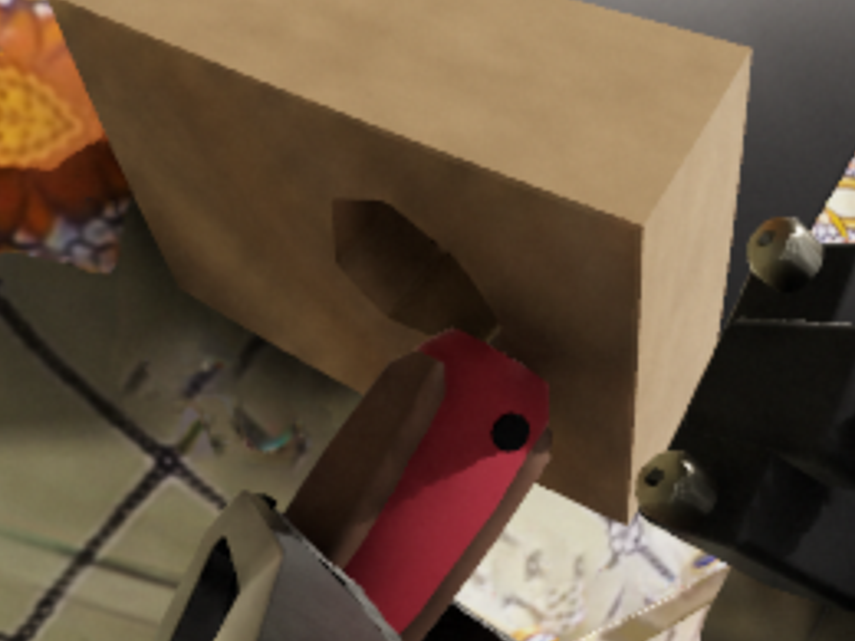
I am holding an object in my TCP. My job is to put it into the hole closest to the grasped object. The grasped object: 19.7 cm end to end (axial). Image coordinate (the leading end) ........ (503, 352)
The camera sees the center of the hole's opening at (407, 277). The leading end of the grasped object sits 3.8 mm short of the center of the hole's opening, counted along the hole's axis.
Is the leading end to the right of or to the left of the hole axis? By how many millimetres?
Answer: right, 19.7 mm

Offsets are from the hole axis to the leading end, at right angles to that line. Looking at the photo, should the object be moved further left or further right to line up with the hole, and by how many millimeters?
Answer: Further left, 19.7 mm
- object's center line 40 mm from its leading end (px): (364, 564)

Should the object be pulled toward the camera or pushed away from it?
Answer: pushed

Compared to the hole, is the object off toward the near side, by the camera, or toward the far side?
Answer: Toward the near side, 7.2 mm.

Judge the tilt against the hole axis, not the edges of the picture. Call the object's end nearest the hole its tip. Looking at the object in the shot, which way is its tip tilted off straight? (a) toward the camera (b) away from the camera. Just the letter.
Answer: a
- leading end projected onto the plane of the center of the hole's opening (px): (516, 335)
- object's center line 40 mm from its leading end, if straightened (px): (349, 552)
